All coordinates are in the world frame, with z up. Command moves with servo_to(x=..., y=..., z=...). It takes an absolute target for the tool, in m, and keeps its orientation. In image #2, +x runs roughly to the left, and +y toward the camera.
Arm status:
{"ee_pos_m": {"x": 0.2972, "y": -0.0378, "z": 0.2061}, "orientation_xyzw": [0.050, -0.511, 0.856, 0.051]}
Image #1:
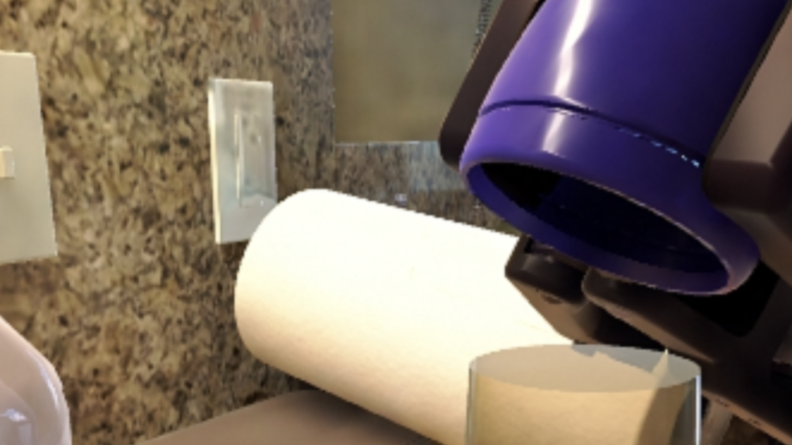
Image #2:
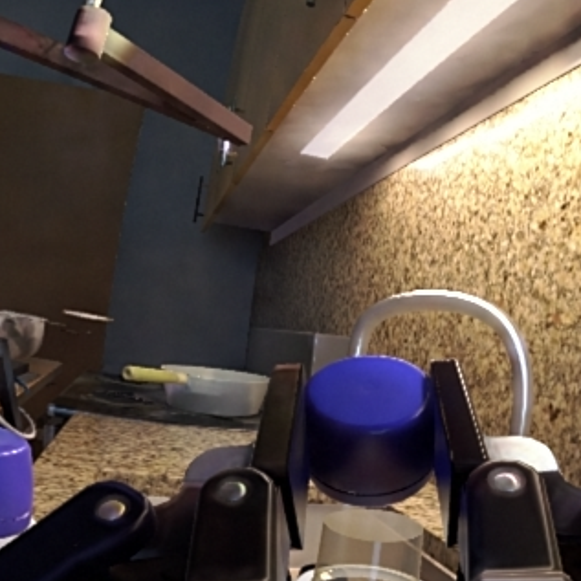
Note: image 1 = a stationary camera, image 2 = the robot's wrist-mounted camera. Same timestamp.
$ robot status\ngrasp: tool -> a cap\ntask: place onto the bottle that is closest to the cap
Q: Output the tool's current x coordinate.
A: 0.2972
